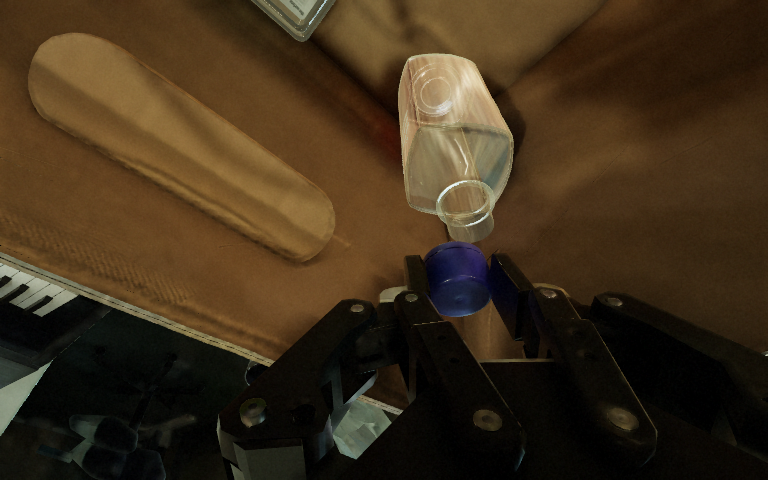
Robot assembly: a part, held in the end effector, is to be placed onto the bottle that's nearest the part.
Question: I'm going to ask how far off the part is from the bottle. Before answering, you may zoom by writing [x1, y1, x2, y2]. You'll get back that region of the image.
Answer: [380, 170, 560, 350]
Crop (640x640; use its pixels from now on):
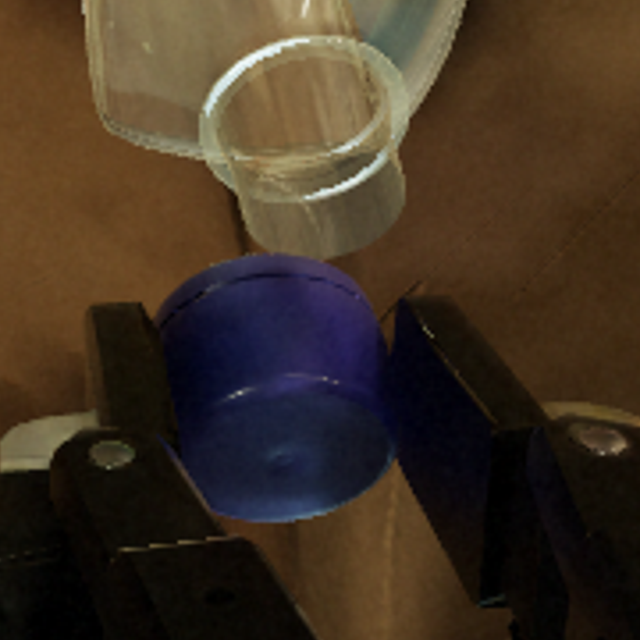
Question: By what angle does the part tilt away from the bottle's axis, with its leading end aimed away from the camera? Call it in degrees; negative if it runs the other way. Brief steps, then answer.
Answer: If it were straight, the part would be seen about 48° from end-on
It's seen about 48° from end-on
Its rear end leans 48 - 48 = 0°
Final answer: 0
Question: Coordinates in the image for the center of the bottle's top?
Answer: (324, 204)
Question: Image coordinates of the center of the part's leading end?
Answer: (259, 330)
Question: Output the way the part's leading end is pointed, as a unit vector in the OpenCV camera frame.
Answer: [-0.01, -0.69, 0.73]
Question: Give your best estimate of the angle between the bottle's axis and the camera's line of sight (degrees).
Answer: 44 deg
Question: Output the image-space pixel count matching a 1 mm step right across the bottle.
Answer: 7.1
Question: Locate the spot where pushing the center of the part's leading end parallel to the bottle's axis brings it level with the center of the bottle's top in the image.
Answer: (238, 223)
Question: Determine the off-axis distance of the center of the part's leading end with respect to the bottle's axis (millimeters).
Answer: 12.4 mm
